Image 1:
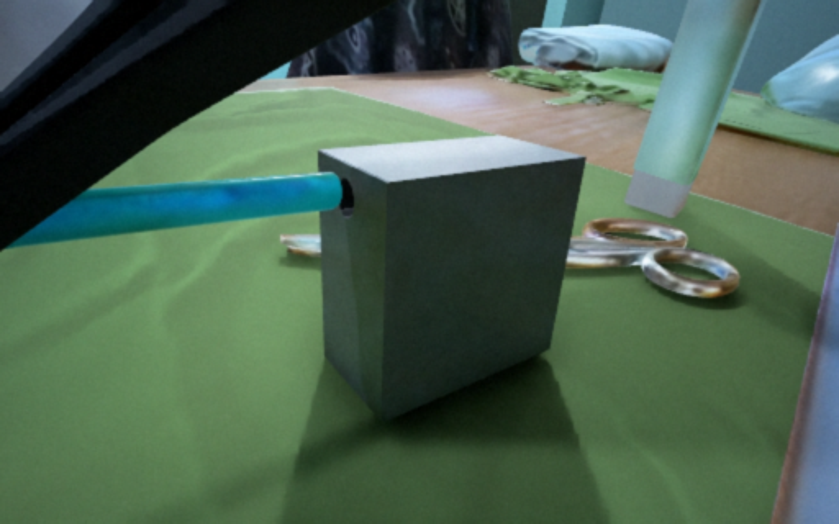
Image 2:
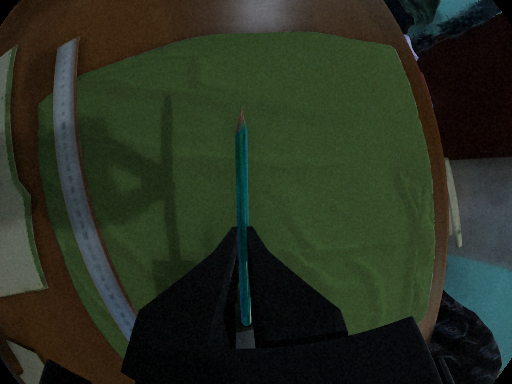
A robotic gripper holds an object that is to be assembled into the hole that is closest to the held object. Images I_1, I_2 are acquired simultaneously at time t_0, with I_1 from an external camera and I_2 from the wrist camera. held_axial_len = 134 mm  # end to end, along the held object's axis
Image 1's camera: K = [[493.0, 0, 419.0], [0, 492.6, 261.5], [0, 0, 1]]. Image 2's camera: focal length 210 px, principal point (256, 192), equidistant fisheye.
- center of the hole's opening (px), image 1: (345, 198)
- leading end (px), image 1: (336, 190)
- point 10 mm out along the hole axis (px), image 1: (301, 204)
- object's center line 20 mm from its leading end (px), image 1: (238, 199)
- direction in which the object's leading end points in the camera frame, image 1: [0.81, -0.17, 0.56]
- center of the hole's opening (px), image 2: (246, 323)
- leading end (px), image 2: (246, 322)
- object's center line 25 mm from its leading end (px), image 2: (245, 292)
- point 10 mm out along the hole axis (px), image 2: (246, 312)
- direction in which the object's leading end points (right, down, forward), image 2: [0.02, 1.00, 0.08]
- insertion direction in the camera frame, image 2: [0.02, 1.00, 0.05]
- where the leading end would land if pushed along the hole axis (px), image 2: (246, 325)
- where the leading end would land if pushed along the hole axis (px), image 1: (347, 188)
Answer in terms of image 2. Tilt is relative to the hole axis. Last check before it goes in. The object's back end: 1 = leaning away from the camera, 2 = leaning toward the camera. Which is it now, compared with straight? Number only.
2
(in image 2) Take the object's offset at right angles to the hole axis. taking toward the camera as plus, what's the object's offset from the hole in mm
+2.6 mm
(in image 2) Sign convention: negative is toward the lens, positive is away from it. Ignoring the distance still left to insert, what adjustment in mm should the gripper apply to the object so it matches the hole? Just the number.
2.6
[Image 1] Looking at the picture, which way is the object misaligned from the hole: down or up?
Up
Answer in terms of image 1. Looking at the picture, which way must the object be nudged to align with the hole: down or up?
Down
